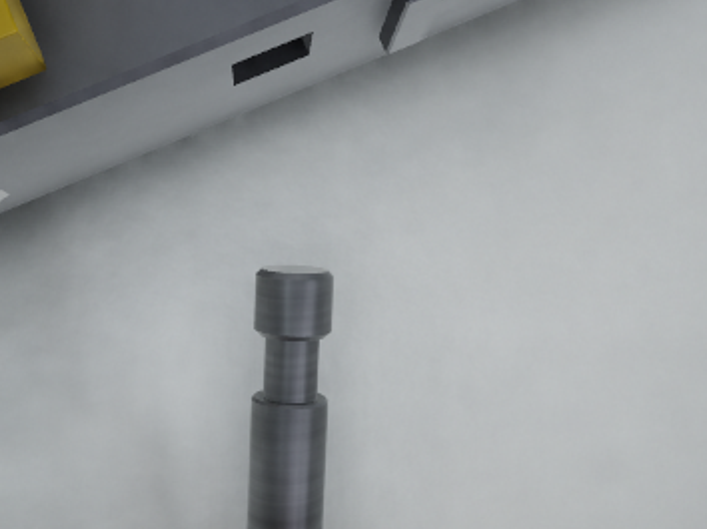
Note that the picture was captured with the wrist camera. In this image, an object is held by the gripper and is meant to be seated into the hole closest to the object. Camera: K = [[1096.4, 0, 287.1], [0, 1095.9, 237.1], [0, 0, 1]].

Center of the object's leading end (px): [295, 269]
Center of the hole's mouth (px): [271, 59]
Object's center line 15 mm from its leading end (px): [289, 413]
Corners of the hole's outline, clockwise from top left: [231, 64], [312, 31], [309, 54], [233, 85]
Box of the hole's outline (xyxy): [231, 31, 312, 85]
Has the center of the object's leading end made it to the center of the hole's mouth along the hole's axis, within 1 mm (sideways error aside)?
No
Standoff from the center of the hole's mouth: 22.8 mm
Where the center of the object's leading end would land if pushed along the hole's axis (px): [209, 65]
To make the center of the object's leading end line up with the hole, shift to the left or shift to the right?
Right
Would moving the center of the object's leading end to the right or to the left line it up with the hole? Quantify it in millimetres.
Right, 6.4 mm
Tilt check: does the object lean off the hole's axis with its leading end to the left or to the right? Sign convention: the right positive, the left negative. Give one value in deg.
+25
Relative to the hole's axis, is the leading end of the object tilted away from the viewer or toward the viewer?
Toward
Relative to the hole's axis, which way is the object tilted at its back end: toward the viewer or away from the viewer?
Away
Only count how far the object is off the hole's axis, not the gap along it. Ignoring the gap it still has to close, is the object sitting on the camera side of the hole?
Yes
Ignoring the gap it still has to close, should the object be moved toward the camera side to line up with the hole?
No
